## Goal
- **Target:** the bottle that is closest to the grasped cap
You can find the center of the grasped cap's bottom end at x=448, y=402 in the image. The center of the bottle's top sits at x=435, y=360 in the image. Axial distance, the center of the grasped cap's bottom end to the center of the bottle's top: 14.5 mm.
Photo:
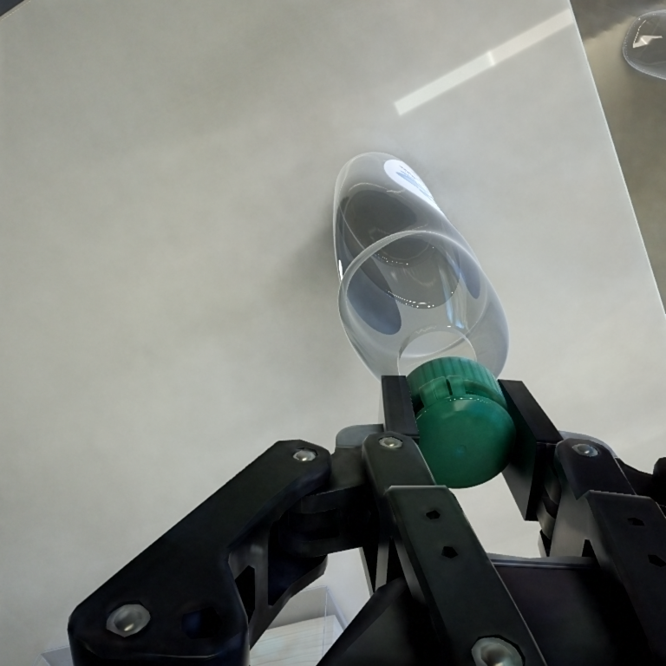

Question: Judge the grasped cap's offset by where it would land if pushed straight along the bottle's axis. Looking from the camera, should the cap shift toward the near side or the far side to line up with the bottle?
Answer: Near side
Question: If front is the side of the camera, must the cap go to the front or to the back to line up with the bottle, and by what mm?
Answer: To the front, 6.3 mm.
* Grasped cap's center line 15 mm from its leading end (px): x=457, y=432
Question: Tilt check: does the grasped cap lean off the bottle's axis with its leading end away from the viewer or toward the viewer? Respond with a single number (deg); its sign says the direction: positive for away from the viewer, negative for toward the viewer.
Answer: 0
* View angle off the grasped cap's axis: 33 deg
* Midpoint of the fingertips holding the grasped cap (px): x=445, y=409
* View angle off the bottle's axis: 28 deg
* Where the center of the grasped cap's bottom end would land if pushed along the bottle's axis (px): x=440, y=377
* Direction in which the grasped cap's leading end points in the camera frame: [0.02, -0.42, 0.91]
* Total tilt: 1 deg
